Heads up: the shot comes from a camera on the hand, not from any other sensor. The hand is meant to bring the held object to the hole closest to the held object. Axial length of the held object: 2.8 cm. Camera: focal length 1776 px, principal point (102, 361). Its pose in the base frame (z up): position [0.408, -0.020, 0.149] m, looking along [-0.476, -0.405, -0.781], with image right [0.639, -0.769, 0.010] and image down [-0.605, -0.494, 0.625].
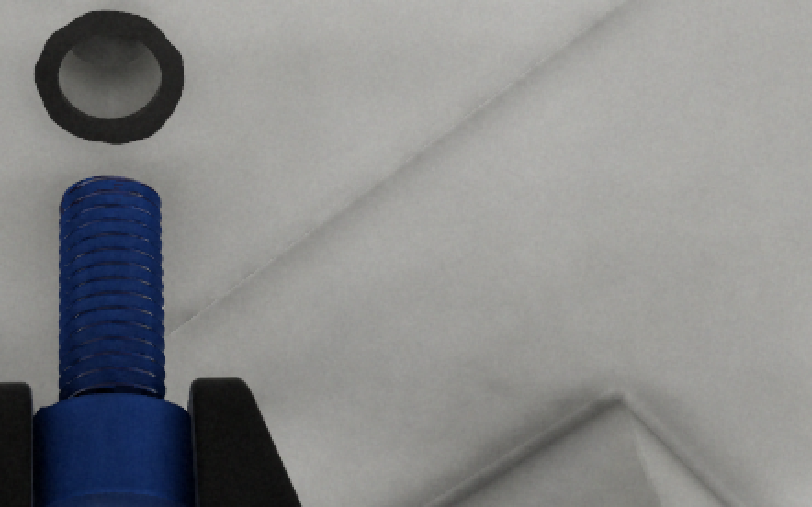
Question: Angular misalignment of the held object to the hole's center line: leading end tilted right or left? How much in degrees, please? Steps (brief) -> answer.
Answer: Leading end at (110, 200)
20 mm back along its center line: (112, 426)
If it were straight, that would be at (113, 356)
The difference has a component of 2.8 px left
At about 13.78 px/mm, that's 2.8 / 13.78 = 0.2 mm
Its rear end leans asin(0.2 / 20) = 1° that way, so its leading end points right
=> Right, 1 degree
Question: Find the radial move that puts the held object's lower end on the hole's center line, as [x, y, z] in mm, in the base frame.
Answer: [2.0, 1.5, 0.0]
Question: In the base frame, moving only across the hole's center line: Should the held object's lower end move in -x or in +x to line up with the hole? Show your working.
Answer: Move right ≈ 0.2 mm, along [0.66, -0.75, 0.00]
Move away from the camera ≈ -2.5 mm, along [-0.75, -0.66, 0.00]
x: 0.2 × 0.66 + -2.5 × -0.75 = 2.0 mm
=> +x
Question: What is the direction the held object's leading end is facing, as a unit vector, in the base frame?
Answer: [0.31, 0.25, -0.92]
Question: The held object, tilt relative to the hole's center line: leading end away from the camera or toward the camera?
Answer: Toward
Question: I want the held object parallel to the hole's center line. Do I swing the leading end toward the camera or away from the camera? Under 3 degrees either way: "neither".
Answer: Away
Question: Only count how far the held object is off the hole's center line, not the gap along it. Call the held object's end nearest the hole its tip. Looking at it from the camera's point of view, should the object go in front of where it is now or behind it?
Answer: front
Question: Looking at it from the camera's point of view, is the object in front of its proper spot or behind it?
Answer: behind
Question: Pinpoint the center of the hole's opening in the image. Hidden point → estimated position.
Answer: (109, 79)
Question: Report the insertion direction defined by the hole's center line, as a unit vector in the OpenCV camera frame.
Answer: [-0.01, -0.62, 0.78]
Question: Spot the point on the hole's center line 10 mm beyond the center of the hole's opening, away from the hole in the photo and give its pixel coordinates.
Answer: (111, 141)
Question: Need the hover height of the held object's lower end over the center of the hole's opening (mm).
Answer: 14.8 mm
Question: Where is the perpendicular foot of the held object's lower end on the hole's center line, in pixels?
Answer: (112, 173)
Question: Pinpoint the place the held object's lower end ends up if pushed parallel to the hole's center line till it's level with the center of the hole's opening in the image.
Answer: (107, 104)
